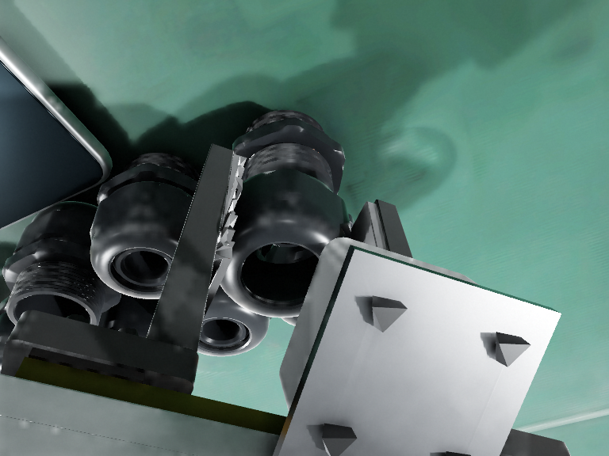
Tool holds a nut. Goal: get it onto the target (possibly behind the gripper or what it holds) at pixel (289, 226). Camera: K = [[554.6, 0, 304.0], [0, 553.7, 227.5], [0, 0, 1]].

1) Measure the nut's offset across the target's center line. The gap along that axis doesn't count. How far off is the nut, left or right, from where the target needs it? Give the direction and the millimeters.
2 mm left

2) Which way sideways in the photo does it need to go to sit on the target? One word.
right

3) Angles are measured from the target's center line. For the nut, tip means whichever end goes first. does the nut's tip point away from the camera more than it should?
yes

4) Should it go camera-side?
No.

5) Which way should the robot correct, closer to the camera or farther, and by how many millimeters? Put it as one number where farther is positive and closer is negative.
+7 mm

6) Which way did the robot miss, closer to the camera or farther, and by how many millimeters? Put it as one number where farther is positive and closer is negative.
-7 mm
